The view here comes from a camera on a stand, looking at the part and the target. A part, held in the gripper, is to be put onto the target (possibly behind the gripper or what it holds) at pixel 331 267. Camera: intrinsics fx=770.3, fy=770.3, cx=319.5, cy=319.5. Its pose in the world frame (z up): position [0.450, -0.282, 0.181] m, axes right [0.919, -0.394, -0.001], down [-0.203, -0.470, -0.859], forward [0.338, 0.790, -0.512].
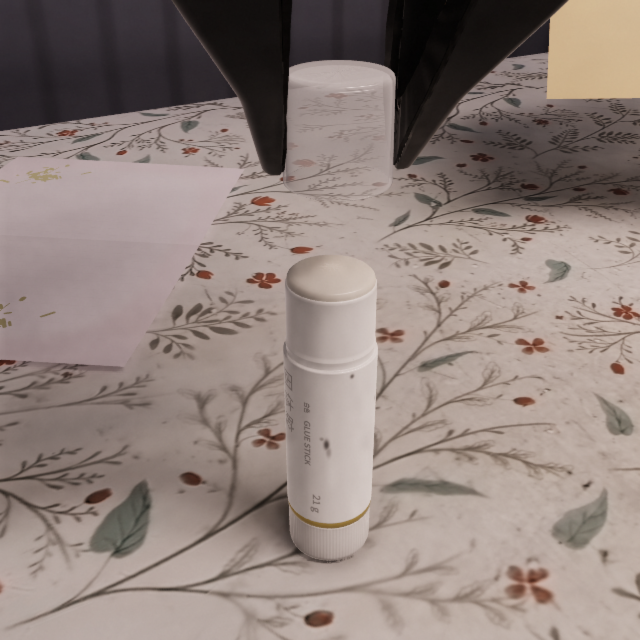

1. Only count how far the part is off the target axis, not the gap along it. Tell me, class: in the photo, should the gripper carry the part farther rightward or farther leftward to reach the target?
It should carry it farther leftward.
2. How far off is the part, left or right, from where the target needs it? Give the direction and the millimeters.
1.4 mm right
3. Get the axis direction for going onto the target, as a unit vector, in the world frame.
[0.00, 0.00, -1.00]
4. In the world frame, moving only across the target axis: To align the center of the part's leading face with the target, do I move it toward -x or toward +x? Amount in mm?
-x, 1.7 mm
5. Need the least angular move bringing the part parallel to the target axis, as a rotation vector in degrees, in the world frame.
[0, 0, 0]
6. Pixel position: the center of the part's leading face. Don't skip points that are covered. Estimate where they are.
[337, 180]
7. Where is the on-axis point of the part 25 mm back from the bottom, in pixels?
[338, 73]
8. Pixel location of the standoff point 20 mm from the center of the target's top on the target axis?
[331, 192]
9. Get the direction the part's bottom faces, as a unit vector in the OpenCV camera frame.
[0.00, 0.86, 0.51]
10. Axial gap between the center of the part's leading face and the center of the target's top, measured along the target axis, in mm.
22.5 mm
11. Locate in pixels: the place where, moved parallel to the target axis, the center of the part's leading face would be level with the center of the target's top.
[336, 265]
